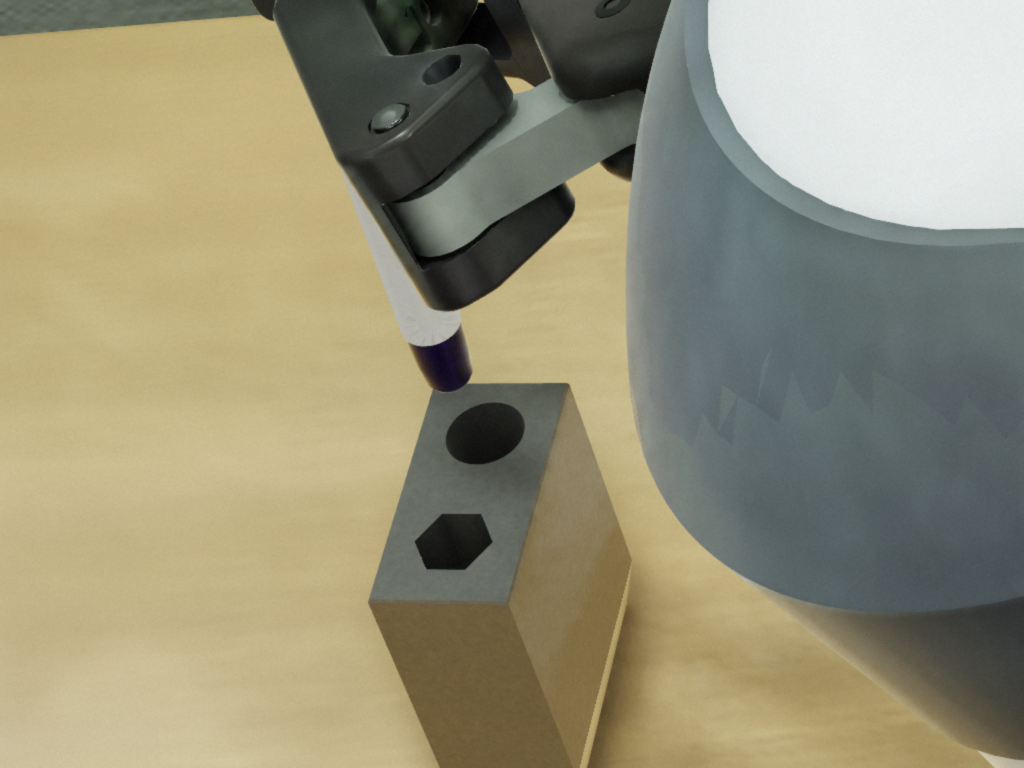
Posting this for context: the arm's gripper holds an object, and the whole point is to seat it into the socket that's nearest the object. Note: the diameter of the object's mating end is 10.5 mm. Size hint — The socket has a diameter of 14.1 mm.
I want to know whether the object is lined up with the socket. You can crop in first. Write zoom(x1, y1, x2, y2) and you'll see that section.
zoom(370, 250, 640, 520)
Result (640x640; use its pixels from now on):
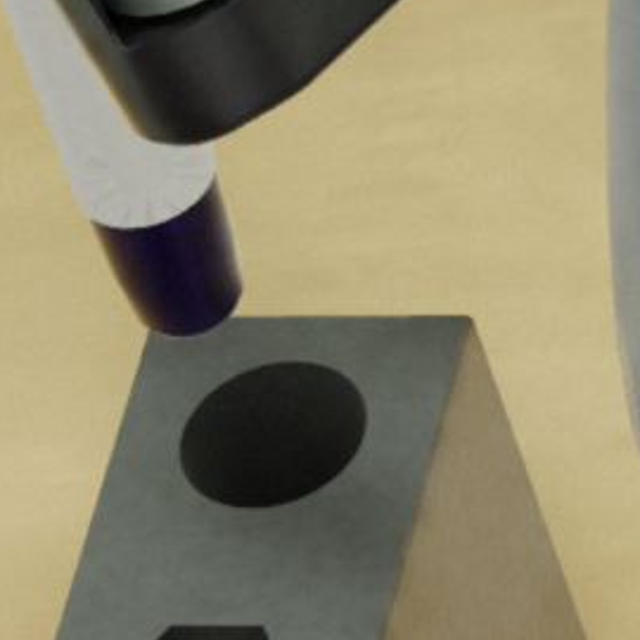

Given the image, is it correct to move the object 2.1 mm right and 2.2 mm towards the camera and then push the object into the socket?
Yes. It's already straight, so go ahead.

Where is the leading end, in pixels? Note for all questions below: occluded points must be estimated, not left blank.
(195,312)

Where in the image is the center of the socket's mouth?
(272,434)

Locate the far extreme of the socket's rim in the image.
(248,370)

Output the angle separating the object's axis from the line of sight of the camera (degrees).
46°

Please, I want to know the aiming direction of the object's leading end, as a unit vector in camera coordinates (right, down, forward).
[0.23, 0.68, 0.70]

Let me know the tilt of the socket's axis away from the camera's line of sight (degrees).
45°

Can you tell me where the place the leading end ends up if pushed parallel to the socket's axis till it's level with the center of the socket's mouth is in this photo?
(238,425)
